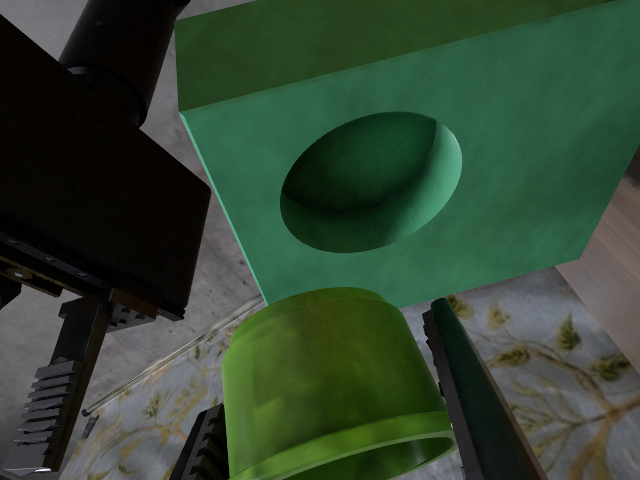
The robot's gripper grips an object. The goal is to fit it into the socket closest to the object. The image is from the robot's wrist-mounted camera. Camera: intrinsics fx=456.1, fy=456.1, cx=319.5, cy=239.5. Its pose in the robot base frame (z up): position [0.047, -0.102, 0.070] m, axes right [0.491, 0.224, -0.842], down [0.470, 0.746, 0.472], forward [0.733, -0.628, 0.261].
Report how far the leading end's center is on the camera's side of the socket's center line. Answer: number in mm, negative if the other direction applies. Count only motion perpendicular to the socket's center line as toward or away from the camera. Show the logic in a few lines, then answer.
Leading end at (311, 330), socket at (372, 192)
Gap along the axis ≈ 26.8 mm
Pushed straight in, it lands at (289, 243)
Its miss has a component of 22.1 px away from the camera
Scale that way ≈ 2.54 px/mm
Offset = 22.1 / 2.54 = 8.7 mm
So: -8.7

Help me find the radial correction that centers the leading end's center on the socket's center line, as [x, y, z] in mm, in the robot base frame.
[-1.2, 0.0, -25.9]

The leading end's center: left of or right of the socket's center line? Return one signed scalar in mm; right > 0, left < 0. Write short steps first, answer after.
Leading end at (311, 330), socket at (372, 192)
Gap along the axis ≈ 26.8 mm
Pushed straight in, it lands at (289, 243)
Its miss has a component of 94.2 px left
Scale that way ≈ 3.86 px/mm
Offset = 94.2 / 3.86 = 24.4 mm
So: -24.4

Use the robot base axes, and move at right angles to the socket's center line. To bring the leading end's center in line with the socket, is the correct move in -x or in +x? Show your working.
Move right ≈ 24.4 mm, along [0.29, 0.00, -0.96]
Move away from the camera ≈ -8.7 mm, along [0.96, 0.00, 0.29]
x: 24.4 × 0.29 + -8.7 × 0.96 = -1.3 mm
So: -x

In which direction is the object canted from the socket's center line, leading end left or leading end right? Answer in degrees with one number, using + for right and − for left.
-1

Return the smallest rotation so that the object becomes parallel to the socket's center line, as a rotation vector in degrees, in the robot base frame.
[0, 0, 4]

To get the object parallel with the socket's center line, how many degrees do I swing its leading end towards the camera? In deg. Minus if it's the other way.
-4

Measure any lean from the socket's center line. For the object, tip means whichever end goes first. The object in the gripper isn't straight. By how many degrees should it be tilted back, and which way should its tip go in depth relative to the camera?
4°, tip away from the camera

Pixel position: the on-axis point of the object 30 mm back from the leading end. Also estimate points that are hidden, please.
(348, 469)

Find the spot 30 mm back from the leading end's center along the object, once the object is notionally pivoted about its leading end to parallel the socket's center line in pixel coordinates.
(344, 468)

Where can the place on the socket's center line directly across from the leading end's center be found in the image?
(409, 278)

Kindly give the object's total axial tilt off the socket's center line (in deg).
4 degrees
